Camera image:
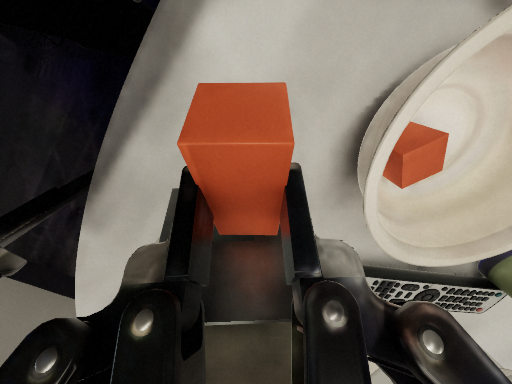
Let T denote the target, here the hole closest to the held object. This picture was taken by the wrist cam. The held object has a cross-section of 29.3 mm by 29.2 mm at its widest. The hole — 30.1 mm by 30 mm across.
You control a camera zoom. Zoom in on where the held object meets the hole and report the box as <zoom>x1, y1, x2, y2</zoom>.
<zoom>150, 80, 340, 270</zoom>
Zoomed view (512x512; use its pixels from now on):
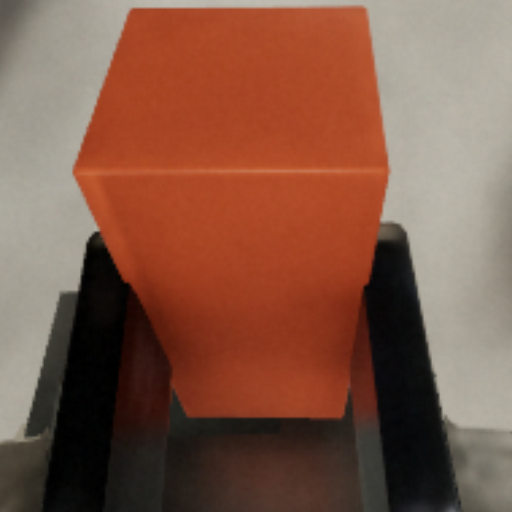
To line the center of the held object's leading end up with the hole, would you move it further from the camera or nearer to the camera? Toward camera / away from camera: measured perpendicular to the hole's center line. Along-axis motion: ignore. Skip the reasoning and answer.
Further
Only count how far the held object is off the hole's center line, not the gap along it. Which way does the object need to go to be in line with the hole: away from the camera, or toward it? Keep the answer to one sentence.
It needs to go away from the camera.
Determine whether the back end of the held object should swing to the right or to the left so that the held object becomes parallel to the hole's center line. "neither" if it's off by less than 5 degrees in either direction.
neither
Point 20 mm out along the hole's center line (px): x=193, y=316
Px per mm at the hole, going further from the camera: 4.2
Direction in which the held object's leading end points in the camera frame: [0.02, 0.56, 0.83]
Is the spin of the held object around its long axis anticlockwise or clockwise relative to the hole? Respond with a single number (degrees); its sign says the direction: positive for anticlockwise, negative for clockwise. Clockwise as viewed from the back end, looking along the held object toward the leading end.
-3
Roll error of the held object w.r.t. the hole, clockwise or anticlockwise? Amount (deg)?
Clockwise, 3 degrees
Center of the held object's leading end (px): x=267, y=348
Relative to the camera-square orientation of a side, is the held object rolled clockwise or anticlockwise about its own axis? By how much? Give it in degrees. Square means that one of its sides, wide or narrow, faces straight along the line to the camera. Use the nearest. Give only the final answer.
Clockwise, 7 degrees
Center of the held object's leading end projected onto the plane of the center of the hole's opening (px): x=269, y=367
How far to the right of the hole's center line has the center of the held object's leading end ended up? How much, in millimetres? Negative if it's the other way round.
12.5
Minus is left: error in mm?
12.5 mm
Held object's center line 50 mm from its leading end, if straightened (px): x=246, y=146
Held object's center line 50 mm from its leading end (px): x=247, y=147
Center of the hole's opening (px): x=209, y=367
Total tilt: 0 degrees
